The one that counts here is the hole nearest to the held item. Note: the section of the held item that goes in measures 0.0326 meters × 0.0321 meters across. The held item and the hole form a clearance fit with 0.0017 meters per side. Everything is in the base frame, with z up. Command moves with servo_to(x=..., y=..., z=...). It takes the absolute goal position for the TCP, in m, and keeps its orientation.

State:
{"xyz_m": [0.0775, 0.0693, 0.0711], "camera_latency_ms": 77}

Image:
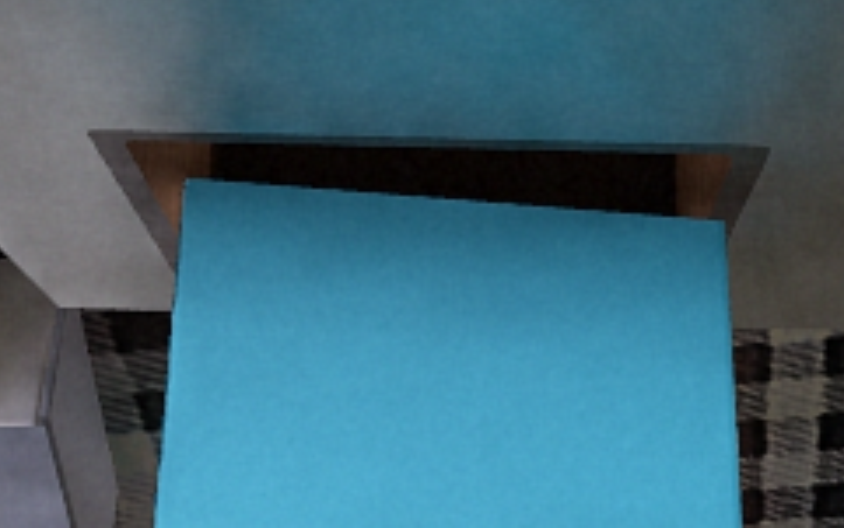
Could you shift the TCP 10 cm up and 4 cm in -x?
servo_to(x=0.0375, y=0.0693, z=0.1711)
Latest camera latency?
77 ms
